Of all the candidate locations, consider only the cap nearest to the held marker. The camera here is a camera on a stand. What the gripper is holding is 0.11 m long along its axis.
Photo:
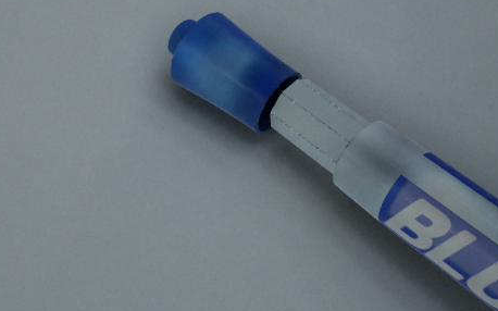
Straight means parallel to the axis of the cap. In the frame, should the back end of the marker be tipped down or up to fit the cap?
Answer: up
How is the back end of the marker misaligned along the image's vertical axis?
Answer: Tilted down
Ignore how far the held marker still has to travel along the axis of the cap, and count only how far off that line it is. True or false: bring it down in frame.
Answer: True
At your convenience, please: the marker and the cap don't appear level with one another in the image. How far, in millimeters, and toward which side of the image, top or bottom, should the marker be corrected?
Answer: Toward the bottom, 1.4 mm
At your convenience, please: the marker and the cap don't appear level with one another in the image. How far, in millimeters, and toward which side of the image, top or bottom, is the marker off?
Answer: Toward the top, 1.4 mm
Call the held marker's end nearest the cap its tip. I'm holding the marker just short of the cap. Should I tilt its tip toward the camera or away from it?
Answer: Toward the camera.
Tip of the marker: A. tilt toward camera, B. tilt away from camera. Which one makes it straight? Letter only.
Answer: A
